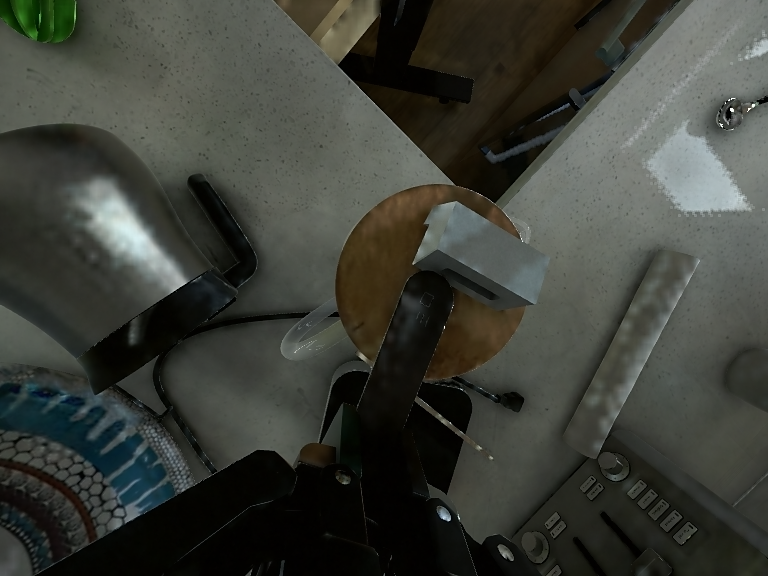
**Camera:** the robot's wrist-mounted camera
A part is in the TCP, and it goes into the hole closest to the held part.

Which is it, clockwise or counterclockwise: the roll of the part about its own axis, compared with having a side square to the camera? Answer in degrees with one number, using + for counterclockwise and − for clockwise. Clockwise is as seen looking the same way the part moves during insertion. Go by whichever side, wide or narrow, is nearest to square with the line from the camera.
-19
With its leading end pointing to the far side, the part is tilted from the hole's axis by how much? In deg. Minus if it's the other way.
3
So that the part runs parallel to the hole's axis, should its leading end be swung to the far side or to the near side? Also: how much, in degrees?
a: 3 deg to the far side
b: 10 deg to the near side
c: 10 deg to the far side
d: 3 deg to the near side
d
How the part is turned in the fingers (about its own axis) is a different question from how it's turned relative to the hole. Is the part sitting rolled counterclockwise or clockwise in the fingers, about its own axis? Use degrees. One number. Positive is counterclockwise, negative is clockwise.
-1
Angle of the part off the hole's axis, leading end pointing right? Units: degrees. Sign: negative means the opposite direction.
0
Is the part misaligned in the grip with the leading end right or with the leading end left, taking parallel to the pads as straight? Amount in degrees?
Right, 2 deg
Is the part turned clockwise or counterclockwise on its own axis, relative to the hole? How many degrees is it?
0 deg
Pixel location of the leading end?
(437,274)
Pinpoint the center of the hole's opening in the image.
(470,284)
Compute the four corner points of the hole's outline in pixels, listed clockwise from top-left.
(438,271), (447,267), (502,298), (491,300)
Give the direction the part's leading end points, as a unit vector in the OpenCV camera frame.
[0.39, -0.86, 0.33]
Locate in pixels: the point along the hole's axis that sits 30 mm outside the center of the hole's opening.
(448,345)
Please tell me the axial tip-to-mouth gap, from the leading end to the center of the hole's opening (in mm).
1 mm
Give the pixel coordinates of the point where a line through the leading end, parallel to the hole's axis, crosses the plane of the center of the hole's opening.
(438,272)
